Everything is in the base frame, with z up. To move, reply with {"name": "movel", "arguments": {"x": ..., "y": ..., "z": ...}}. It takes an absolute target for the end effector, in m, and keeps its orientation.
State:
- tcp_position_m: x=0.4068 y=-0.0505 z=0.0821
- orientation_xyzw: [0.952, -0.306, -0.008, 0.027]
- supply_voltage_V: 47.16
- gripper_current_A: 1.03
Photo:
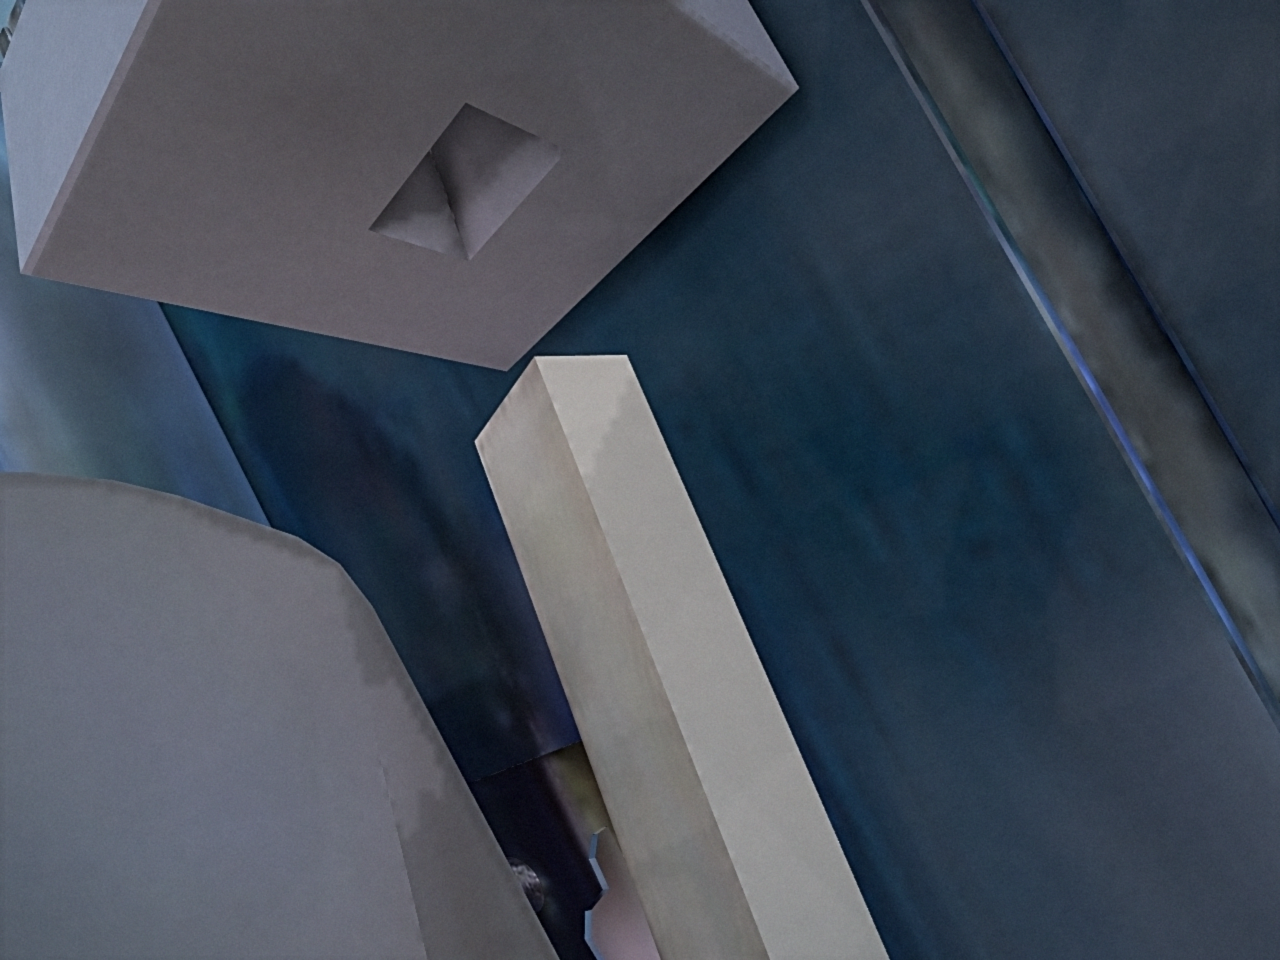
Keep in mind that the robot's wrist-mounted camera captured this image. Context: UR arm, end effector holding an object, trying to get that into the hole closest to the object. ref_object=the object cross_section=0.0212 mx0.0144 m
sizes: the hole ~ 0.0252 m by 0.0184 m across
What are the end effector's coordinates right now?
x=0.4068 y=-0.0505 z=0.0821
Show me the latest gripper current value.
1.03 A
